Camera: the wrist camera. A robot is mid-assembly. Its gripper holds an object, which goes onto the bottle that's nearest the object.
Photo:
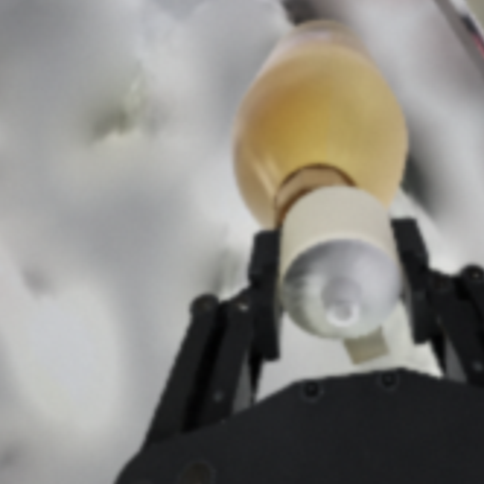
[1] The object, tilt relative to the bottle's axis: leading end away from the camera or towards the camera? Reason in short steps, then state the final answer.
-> If it were straight, the object would be seen about 28° from end-on
It's seen about 39° from end-on
Its back end leans 39 - 28 = 11° away from the camera, so its leading end points towards the camera
Answer: Towards
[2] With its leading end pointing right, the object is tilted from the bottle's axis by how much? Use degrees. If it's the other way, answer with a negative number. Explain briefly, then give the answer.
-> Leading end at (336, 232)
30 mm back along its center line: (342, 310)
If it were straight, that would be at (341, 290)
The difference has a component of 0.2 px right
At about 3.66 px/mm, that's 0.2 / 3.66 = 0.1 mm
Its back end leans asin(0.1 / 30) = 0° that way
Answer: 0
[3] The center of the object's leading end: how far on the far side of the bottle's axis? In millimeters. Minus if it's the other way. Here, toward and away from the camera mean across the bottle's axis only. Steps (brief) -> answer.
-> Leading end at (336, 232), bottle at (317, 226)
Gap along the axis ≈ 4.5 mm
Pushed straight on, it lands at (336, 225)
Its miss has a component of 0.4 px towards the camera
Scale that way ≈ 2.89 px/mm
Offset = 0.4 / 2.89 = 0.1 mm
Answer: -0.1
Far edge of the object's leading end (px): (338, 279)
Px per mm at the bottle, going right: 2.9
